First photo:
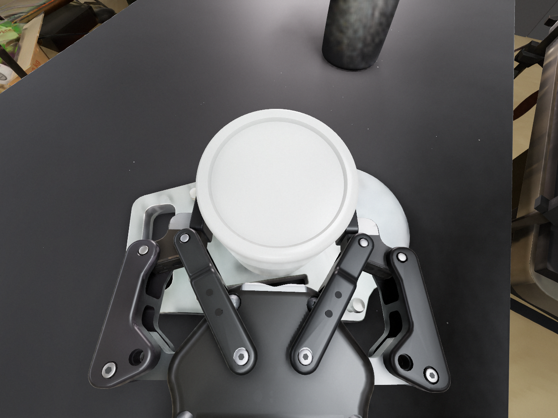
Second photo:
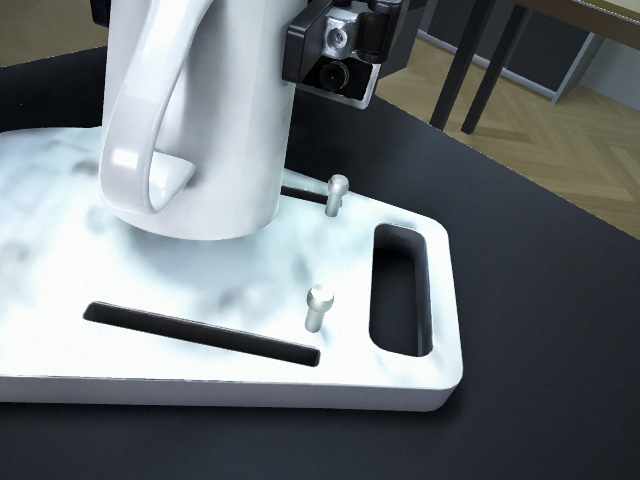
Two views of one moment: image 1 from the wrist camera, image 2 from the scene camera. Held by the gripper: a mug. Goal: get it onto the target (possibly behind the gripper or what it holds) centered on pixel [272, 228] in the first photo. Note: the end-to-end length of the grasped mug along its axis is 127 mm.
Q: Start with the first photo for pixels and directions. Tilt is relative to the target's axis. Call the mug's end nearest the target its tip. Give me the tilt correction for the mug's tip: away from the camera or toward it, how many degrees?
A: Toward the camera, 13.0°

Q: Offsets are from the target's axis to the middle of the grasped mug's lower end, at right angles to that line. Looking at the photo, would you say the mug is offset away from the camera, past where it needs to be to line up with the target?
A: No

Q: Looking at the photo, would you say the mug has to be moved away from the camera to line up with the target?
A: Yes

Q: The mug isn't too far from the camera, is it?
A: No, it isn't.

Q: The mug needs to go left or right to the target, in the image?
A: Left
